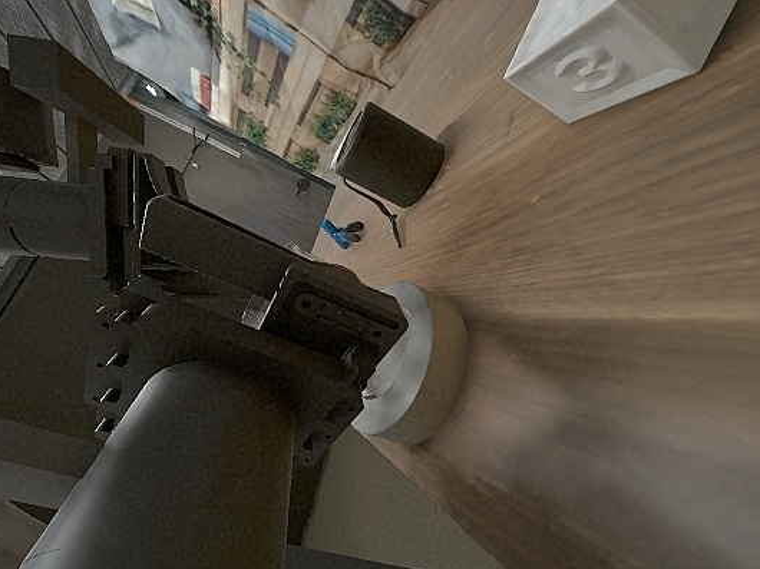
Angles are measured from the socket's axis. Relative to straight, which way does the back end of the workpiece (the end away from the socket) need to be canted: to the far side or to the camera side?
Camera side
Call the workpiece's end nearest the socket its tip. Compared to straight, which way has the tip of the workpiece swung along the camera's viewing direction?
Toward the camera
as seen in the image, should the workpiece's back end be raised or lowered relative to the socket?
it should be lowered.
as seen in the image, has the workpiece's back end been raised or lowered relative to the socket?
it's been raised.
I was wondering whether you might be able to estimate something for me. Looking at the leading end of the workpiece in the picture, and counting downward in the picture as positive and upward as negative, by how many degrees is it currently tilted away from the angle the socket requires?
+8°
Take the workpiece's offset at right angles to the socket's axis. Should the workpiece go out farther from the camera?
Yes
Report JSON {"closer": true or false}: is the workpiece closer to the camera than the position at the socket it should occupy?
{"closer": true}
